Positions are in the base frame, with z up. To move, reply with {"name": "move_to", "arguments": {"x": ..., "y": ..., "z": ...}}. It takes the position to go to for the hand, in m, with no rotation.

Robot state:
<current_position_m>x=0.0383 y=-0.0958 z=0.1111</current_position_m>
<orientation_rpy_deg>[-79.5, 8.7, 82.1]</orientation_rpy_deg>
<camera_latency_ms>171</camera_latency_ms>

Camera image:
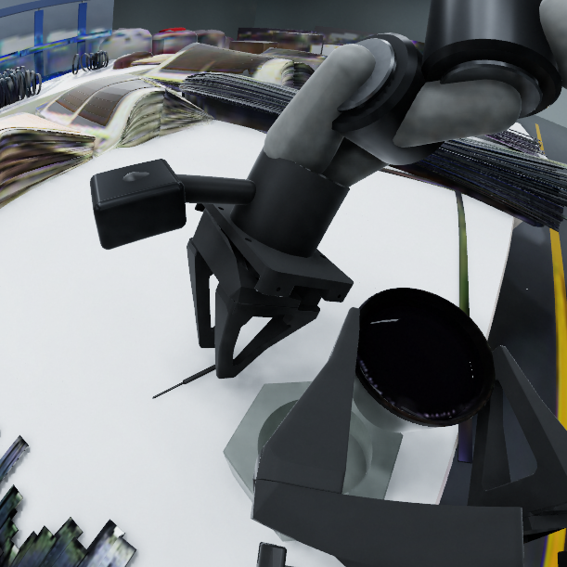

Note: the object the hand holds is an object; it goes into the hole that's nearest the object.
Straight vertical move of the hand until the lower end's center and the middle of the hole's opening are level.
{"name": "move_to", "arguments": {"x": 0.0383, "y": -0.0958, "z": 0.0746}}
